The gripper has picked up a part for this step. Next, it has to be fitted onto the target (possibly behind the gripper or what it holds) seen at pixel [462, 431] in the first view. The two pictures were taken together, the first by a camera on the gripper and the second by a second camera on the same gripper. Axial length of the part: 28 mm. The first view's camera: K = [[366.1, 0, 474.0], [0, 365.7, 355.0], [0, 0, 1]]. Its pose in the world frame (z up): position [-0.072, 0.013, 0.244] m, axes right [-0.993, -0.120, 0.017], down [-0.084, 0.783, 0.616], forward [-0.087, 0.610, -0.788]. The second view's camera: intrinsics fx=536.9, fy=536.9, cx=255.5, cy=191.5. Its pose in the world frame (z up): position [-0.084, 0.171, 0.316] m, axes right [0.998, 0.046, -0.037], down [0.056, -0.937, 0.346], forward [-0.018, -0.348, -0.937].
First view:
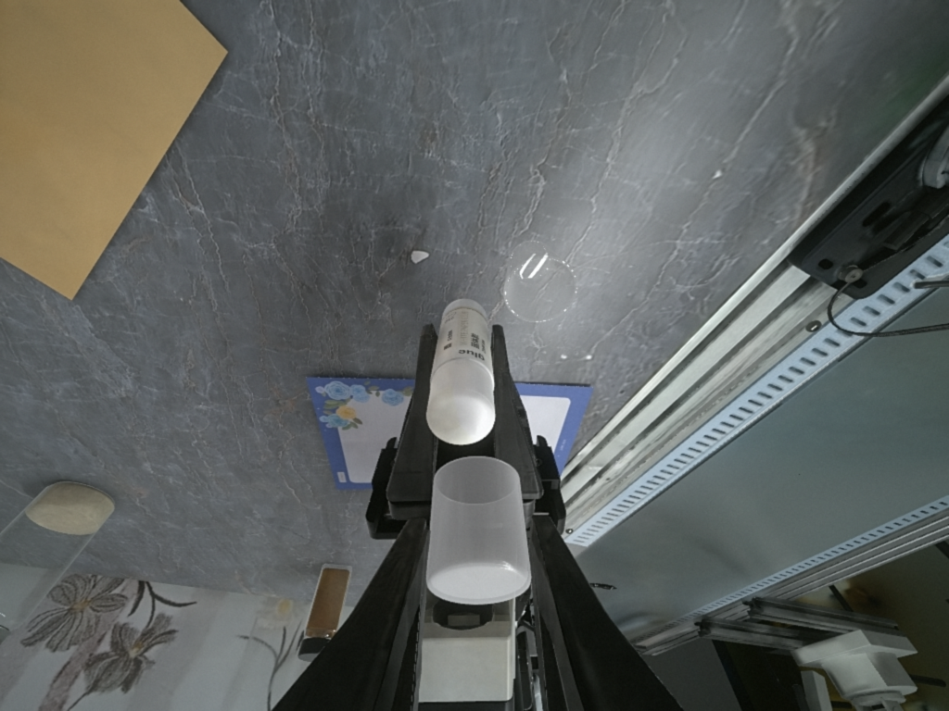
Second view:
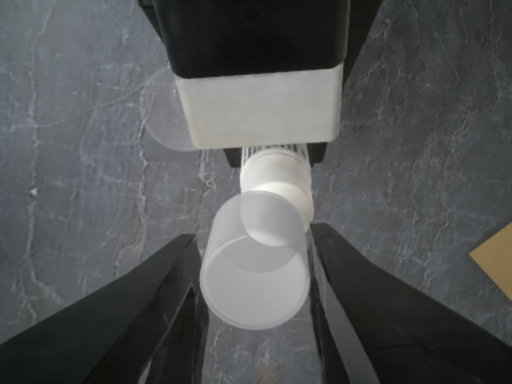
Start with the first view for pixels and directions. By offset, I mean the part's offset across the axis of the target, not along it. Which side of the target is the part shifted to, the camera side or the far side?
The far side, 1.6 mm.

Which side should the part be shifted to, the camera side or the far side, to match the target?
The camera side, 1.6 mm.

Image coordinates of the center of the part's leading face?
x=476, y=482

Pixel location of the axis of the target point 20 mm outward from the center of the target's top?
x=461, y=485

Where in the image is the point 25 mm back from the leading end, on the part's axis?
x=478, y=573

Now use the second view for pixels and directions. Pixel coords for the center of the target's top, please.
x=274, y=213

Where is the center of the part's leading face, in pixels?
x=258, y=233

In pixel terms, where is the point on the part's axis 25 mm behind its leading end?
x=254, y=278

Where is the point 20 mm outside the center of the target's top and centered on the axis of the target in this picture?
x=274, y=241

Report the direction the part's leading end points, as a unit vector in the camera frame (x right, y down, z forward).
[0.03, -0.34, 0.94]

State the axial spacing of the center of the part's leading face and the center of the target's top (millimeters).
18.0 mm

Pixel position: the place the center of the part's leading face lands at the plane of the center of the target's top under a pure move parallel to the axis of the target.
x=260, y=209

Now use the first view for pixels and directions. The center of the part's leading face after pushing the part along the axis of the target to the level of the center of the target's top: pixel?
x=475, y=434
